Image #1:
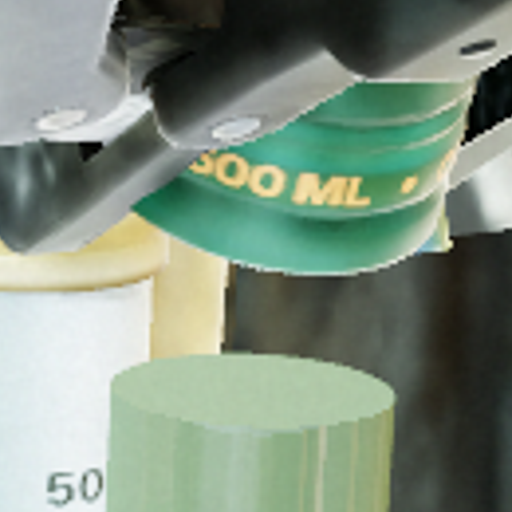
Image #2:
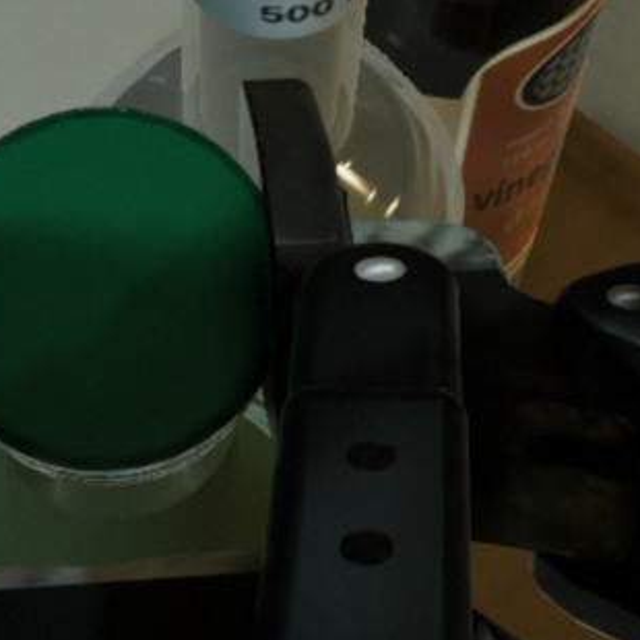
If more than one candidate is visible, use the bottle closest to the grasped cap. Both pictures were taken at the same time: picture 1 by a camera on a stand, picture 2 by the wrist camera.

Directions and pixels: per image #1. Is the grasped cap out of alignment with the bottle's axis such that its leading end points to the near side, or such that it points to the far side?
Far side
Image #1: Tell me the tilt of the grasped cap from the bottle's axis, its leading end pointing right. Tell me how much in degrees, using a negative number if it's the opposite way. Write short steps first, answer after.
Leading end at (262, 186)
10 mm back along its center line: (288, 89)
If it were straight, that would be at (267, 75)
The difference has a component of 21.3 px right
At about 11.53 px/mm, that's 21.3 / 11.53 = 1.8 mm
Its top leans asin(1.8 / 10) = 10° that way, so its leading end points left
Final answer: -10
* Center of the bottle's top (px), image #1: (251, 389)
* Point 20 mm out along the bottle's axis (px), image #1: (263, 171)
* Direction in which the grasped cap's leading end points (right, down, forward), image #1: [-0.14, 0.81, 0.57]
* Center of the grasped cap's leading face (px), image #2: (109, 322)
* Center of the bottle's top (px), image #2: (117, 404)
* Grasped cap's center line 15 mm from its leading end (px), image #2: (106, 298)
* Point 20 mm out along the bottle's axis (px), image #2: (110, 314)
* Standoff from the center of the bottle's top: 18.6 mm
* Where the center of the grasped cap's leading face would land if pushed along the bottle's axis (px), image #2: (116, 405)
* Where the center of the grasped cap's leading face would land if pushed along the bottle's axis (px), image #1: (251, 390)
